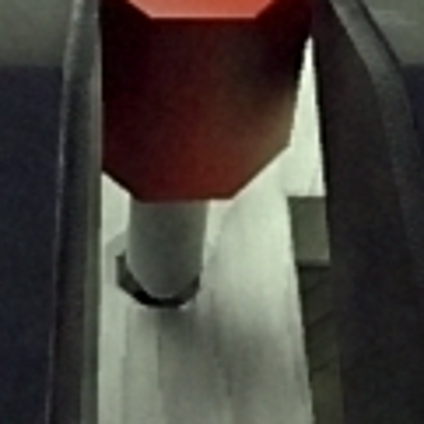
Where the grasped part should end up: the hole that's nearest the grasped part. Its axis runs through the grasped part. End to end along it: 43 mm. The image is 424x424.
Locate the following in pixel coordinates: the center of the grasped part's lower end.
[161, 282]

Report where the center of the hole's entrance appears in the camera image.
[161, 264]

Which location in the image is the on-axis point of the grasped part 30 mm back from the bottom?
[183, 52]

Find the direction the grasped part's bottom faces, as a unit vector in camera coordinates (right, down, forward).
[-0.01, 0.65, 0.76]

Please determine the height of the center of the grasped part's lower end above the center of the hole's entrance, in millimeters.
1.8 mm

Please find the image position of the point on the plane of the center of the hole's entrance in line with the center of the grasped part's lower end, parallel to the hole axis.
[160, 296]

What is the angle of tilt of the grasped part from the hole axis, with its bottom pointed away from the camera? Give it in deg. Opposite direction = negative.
8

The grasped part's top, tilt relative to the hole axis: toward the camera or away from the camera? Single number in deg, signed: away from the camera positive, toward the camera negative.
-8

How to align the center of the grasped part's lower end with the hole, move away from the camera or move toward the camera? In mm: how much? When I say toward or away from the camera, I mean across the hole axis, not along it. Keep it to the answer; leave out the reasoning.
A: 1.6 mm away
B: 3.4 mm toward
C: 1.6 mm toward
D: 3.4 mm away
D
